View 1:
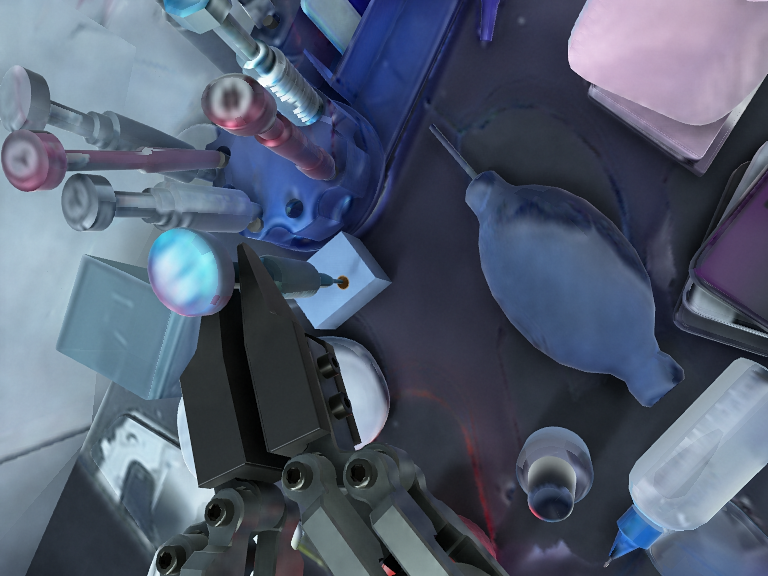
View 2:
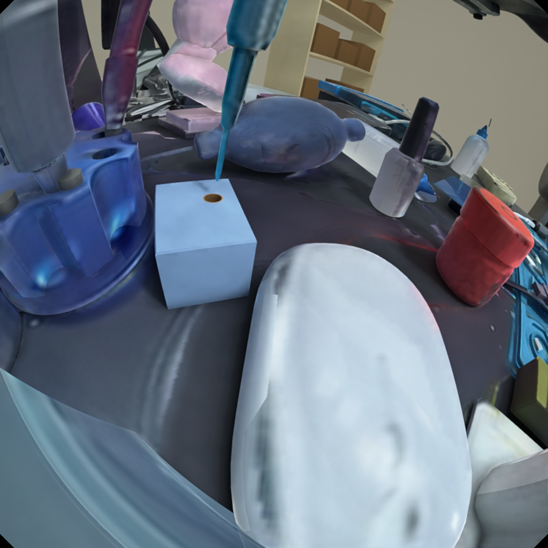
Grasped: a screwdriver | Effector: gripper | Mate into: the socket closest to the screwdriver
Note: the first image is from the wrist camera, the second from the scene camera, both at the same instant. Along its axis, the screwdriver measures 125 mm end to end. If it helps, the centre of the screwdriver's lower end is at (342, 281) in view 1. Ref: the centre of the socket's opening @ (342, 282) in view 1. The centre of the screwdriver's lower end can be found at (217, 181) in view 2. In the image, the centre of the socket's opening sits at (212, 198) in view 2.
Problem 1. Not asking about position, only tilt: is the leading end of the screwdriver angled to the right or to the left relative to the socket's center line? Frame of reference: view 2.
left
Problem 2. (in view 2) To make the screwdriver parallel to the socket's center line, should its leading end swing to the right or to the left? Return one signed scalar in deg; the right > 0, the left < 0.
6
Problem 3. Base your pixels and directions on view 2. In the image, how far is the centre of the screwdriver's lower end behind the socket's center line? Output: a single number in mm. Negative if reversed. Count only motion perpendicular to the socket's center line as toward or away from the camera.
1.8
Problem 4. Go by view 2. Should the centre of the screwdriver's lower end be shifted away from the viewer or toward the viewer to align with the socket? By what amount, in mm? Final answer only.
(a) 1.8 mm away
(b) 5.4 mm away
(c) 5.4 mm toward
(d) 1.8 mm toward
d
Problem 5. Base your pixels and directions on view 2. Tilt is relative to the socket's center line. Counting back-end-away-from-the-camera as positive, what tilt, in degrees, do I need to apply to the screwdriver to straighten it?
-2 degrees
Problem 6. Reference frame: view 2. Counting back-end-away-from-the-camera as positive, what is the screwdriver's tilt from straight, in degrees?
2 degrees
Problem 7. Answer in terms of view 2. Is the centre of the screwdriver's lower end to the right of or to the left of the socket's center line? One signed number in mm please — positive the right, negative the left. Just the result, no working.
1.1
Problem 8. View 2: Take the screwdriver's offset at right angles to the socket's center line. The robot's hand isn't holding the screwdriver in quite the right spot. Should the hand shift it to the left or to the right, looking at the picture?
It should shift it to the left.
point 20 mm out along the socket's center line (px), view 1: (324, 278)
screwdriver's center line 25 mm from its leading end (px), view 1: (324, 280)
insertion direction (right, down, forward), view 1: [0.30, 0.08, 0.95]
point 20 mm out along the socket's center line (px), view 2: (216, 140)
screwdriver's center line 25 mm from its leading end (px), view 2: (231, 105)
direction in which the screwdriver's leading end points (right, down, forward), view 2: [-0.26, 0.70, 0.67]
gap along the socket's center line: 5.4 mm
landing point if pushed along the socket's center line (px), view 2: (216, 195)
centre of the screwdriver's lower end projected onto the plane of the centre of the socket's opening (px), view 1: (347, 282)
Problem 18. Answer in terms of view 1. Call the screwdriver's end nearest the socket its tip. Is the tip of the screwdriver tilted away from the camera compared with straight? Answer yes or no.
yes
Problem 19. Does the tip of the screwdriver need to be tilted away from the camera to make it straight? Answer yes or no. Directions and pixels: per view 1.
no
